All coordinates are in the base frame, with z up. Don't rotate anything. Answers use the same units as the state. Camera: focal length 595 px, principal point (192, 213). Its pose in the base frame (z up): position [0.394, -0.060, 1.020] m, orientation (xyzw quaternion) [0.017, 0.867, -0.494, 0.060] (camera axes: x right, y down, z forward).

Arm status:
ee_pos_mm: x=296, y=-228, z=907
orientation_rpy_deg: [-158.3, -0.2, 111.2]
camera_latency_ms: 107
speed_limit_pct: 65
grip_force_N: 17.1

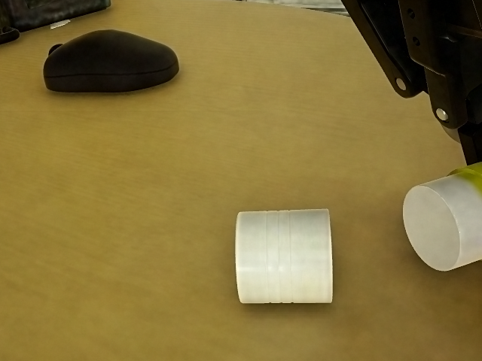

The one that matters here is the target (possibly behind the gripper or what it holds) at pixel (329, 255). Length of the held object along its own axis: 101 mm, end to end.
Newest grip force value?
17.1 N
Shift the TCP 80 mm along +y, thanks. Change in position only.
x=0, y=80, z=0
